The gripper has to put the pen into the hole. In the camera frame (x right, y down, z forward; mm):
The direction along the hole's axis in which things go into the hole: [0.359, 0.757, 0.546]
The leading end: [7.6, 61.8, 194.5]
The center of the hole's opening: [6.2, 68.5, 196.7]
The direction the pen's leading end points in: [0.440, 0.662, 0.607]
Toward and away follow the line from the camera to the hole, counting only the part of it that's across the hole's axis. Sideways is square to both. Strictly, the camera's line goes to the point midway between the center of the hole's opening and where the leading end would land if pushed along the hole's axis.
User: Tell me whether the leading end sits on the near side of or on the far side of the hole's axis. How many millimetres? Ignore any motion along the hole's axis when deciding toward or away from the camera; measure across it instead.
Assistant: 0.4 mm to the far side
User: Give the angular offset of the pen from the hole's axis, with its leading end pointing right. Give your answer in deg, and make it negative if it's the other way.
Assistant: 7
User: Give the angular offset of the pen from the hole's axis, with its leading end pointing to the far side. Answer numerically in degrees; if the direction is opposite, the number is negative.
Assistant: 3
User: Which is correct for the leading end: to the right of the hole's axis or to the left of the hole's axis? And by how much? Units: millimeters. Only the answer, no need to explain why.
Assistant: 4.2 mm right
